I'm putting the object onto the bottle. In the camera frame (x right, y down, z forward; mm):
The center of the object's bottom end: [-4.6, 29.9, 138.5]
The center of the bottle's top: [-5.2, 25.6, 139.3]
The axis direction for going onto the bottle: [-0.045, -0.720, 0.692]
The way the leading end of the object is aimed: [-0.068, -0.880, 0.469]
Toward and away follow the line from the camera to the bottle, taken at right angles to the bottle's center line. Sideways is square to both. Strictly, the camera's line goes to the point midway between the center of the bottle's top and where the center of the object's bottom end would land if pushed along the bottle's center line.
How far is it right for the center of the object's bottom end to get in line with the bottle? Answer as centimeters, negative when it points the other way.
-0.05
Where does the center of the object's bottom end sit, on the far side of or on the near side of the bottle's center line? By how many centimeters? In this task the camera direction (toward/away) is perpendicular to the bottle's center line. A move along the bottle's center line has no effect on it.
Far side, 0.24 cm
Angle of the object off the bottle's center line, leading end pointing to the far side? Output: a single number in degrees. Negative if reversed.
-16
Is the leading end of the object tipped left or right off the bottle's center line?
Left
